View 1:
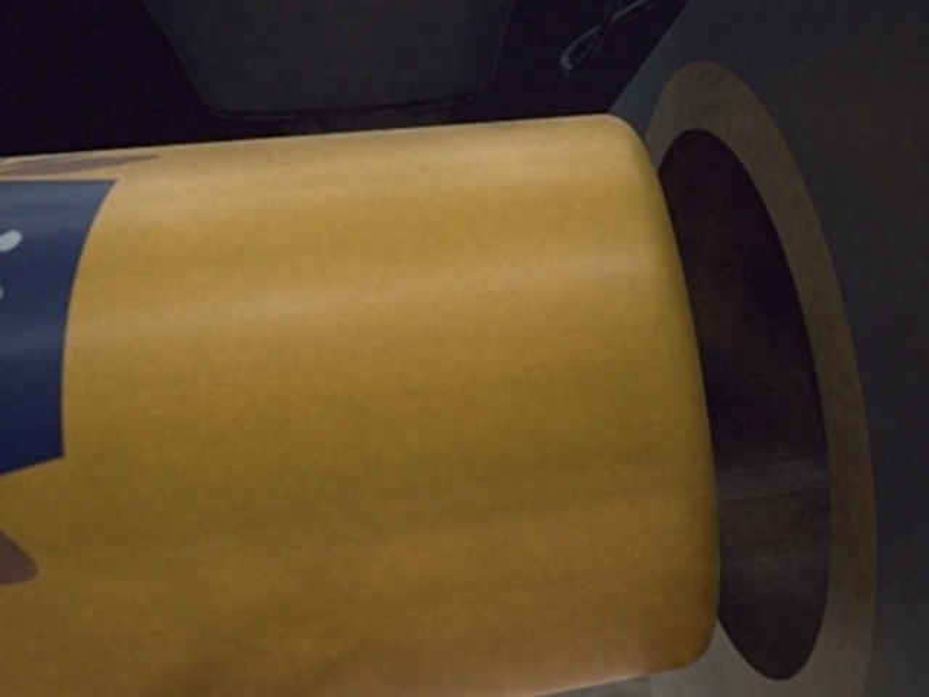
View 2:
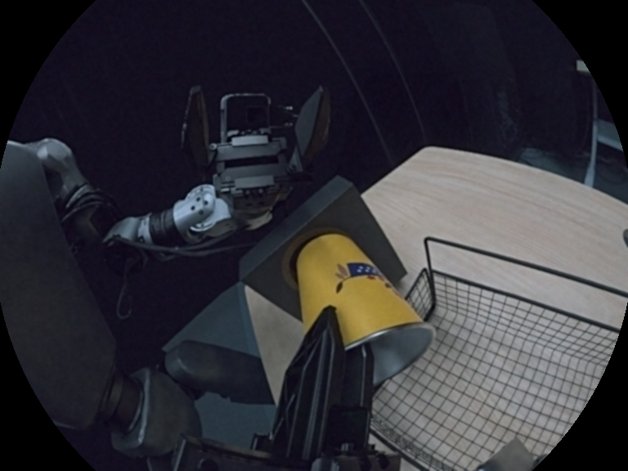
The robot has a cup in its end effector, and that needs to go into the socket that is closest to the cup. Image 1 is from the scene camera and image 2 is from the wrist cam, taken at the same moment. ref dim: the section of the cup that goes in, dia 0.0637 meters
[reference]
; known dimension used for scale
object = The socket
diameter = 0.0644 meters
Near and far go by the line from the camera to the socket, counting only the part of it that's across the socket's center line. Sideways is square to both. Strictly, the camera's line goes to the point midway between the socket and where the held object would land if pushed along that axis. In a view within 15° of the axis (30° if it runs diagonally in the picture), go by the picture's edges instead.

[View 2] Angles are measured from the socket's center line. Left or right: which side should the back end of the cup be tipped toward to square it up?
Right

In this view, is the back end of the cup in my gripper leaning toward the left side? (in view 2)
Yes

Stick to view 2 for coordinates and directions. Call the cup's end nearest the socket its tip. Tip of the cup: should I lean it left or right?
Left.

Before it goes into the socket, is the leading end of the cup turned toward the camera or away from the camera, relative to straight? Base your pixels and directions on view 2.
toward

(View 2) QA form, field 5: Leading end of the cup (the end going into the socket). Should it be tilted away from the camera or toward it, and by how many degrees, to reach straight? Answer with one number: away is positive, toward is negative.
2°

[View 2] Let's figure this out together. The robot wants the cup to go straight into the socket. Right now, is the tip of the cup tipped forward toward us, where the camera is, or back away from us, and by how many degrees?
Forward toward us, 2 degrees.

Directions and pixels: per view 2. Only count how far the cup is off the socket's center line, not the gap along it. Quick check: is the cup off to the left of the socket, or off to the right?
It's off to the right.

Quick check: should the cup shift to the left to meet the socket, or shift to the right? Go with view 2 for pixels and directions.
It should shift to the left.

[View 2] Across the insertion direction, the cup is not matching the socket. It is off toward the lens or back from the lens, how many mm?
Toward the lens, 5.5 mm.

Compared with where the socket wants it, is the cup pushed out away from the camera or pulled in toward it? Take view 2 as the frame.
Pulled in
